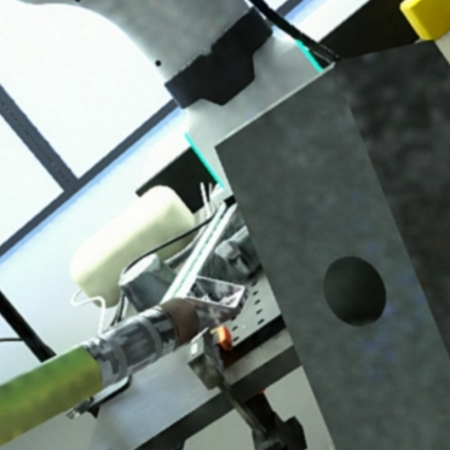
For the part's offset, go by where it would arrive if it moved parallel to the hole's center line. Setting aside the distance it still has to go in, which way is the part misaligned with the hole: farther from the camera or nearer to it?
Farther

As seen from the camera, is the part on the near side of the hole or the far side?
far

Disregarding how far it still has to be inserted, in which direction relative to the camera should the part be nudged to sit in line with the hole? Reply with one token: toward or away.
toward

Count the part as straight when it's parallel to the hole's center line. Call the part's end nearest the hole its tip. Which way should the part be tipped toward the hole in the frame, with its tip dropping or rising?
dropping

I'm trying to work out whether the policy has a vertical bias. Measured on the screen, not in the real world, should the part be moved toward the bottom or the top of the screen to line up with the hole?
Bottom

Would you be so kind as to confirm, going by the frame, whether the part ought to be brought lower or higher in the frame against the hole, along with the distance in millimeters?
Lower, 6.8 mm
